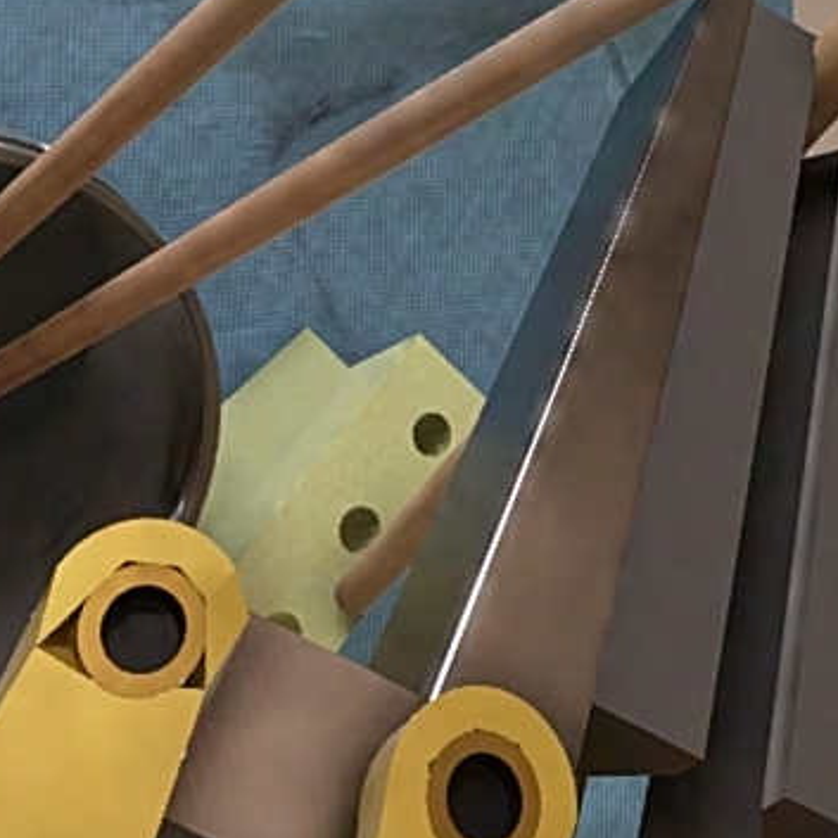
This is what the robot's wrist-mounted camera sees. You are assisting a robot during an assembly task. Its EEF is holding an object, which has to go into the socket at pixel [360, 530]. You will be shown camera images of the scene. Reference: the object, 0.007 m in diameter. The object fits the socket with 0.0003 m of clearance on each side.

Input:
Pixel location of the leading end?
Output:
[353, 595]

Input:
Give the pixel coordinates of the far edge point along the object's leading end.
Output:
[374, 591]

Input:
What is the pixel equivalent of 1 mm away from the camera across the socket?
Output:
5.7

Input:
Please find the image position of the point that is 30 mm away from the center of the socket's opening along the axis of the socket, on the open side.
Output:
[429, 514]

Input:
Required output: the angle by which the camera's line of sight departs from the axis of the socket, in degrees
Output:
20°

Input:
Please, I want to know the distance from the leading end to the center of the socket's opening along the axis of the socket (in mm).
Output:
2 mm

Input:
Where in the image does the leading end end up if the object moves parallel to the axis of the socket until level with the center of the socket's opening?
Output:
[350, 595]

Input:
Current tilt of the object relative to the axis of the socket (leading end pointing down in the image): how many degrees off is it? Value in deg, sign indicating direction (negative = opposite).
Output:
16

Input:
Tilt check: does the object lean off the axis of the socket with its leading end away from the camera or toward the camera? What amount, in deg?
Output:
toward, 1°

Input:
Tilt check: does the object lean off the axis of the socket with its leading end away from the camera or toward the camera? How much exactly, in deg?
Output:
toward, 1°

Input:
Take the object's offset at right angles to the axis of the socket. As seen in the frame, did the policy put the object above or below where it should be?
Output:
Below

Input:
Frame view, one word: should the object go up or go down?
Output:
up

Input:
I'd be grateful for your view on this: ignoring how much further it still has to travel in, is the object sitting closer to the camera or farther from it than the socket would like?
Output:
closer

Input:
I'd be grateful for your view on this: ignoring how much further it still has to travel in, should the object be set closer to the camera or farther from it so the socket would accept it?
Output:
farther

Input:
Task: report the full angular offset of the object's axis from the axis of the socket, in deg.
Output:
16°
